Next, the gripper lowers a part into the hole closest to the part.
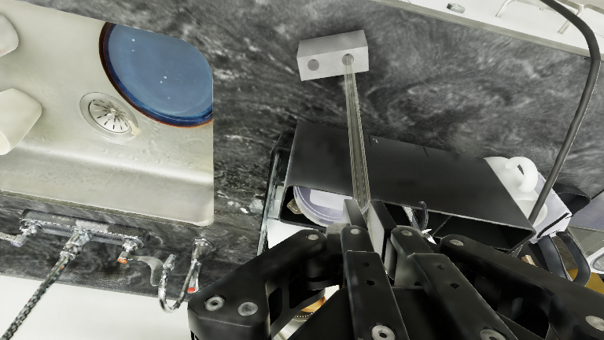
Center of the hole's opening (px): (347, 59)
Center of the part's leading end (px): (348, 61)
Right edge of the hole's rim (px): (353, 58)
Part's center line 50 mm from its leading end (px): (351, 90)
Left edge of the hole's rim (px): (341, 60)
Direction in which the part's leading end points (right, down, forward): [0.06, -0.74, 0.67]
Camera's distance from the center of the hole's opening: 31.7 cm
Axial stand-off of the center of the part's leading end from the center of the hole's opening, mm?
Hard to tell at this size: about 0 to 29 mm. A closer look would settle it.
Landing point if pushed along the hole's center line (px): (347, 55)
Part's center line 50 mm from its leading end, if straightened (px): (351, 85)
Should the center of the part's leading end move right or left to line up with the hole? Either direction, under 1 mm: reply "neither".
neither
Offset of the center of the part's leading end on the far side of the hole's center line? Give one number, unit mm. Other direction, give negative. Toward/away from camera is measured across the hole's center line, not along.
-4.7
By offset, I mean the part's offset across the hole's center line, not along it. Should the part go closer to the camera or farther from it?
Farther
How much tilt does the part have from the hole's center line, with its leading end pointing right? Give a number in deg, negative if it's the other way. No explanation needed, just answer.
1
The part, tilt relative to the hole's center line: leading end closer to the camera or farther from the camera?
Closer
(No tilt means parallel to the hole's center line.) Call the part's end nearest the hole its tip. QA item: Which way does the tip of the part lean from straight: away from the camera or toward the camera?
The tip leans 5° toward the camera.
